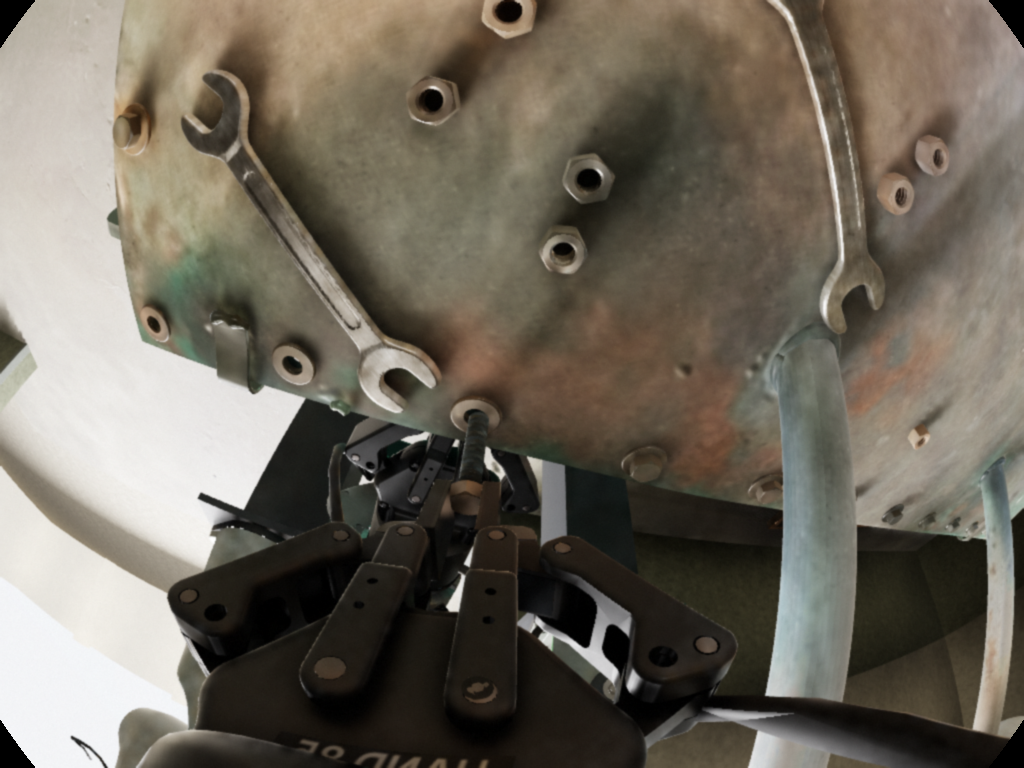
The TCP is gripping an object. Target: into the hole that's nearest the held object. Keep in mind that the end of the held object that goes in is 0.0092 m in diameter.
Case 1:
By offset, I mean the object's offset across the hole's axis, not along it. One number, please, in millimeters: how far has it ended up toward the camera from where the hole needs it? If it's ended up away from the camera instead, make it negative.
+2.8 mm

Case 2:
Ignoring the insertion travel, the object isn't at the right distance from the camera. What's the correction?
Move it farther from the camera.

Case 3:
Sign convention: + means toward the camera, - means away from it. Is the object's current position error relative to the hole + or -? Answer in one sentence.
The error is +.

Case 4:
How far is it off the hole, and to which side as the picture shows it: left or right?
1.6 mm to the right

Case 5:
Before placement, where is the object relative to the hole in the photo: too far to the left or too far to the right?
It's too far to the right.

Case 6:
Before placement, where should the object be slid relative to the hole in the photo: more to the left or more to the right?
It should be slid more to the left.
